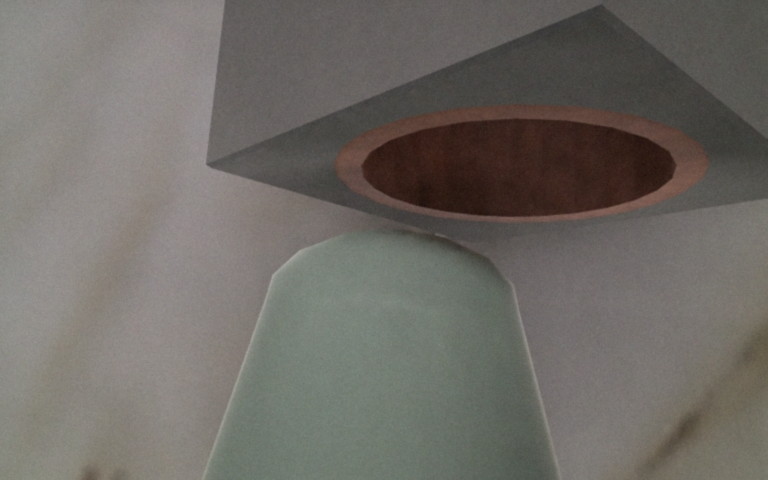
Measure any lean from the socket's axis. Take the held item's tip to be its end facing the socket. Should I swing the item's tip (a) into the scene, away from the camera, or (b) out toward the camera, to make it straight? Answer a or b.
a
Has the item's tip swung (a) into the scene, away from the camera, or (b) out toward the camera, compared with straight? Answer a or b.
b
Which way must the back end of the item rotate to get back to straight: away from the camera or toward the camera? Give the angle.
Toward the camera, 10°
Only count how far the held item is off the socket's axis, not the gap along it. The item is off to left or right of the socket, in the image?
Left
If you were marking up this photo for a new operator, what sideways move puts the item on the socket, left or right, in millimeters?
Right, 16.4 mm
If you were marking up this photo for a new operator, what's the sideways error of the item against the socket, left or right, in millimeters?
Left, 16.4 mm
